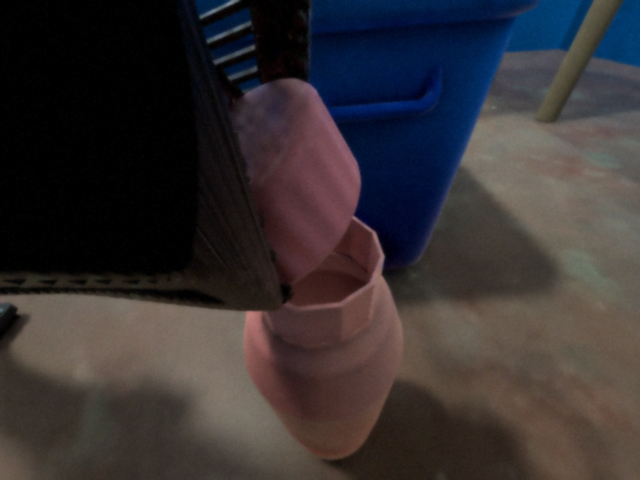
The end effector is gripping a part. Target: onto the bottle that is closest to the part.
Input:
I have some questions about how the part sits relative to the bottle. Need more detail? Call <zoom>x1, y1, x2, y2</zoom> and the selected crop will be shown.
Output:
<zoom>40, 50, 380, 390</zoom>
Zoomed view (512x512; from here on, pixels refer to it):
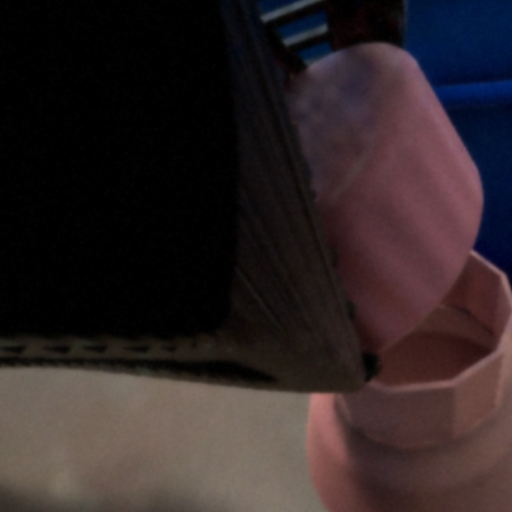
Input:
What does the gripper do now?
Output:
Tilt the part's upper end 28.6 degrees right and 7.4 degrees to the far side, pivoting on its leading end. Move the part 8 mm right and 2 mm to the near side. Then slide it straight on.
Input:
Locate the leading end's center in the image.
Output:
(366, 246)
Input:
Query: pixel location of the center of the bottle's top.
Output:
(412, 301)
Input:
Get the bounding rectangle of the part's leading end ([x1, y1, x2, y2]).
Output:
[273, 150, 484, 369]
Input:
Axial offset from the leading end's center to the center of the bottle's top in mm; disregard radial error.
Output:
16 mm
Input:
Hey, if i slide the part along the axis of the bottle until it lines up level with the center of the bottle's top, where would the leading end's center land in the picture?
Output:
(376, 299)
